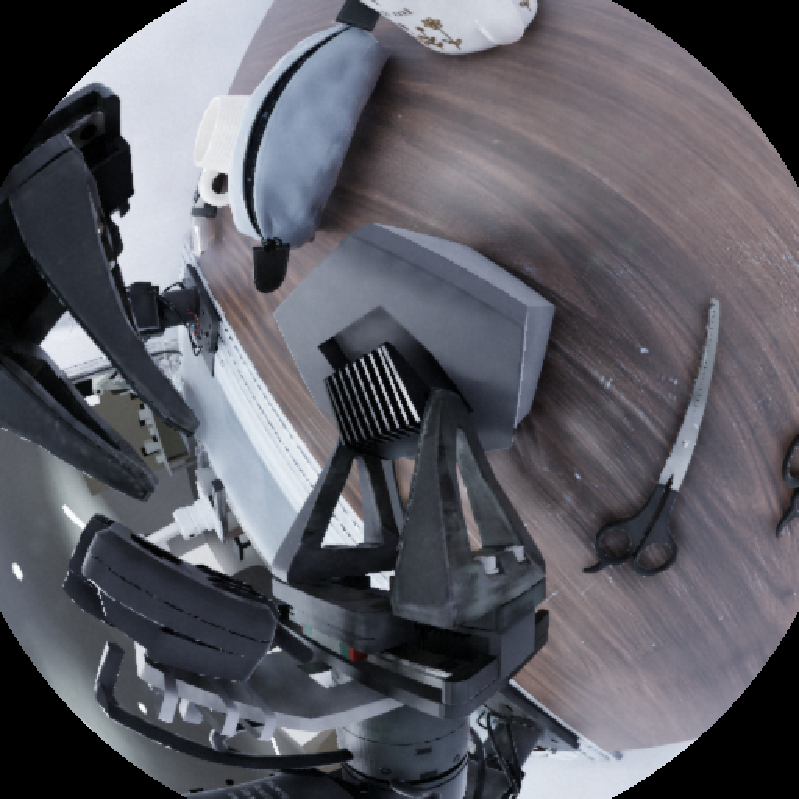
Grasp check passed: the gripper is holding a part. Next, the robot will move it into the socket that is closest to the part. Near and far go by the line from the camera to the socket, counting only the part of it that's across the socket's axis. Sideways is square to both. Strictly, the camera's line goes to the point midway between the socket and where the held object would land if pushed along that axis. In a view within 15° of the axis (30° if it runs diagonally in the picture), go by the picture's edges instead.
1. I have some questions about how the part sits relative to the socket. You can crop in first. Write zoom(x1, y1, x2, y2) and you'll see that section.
zoom(270, 260, 540, 530)
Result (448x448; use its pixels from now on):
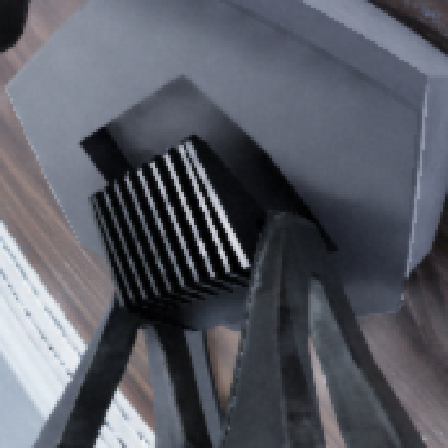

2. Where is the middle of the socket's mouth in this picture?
(196,196)

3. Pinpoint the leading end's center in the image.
(204,238)

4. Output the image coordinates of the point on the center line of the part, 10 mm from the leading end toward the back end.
(190,264)

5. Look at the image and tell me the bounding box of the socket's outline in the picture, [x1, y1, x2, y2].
[70, 64, 340, 283]

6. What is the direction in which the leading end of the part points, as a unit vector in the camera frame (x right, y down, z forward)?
[0.36, -0.64, 0.68]

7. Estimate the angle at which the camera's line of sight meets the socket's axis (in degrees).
50°

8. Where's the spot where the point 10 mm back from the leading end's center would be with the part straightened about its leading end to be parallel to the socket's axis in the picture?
(188,266)

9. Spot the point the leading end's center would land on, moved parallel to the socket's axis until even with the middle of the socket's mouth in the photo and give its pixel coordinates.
(212,225)

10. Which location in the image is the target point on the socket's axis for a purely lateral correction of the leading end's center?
(188,209)

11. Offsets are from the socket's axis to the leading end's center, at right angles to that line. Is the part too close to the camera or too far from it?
Too far

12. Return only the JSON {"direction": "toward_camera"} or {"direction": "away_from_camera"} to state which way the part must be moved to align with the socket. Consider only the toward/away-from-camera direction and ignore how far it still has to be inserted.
{"direction": "toward_camera"}

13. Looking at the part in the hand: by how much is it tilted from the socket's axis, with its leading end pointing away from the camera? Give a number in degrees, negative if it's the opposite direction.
+6

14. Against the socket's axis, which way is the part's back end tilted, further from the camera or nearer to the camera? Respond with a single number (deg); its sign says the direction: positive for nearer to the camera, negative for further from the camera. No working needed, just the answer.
+6

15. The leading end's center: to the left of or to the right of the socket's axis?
Right

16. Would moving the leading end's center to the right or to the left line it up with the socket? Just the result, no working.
Left

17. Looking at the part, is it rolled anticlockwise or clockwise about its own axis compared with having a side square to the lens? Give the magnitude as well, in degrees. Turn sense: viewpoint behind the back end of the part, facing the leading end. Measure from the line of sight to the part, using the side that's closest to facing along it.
Clockwise, 28°
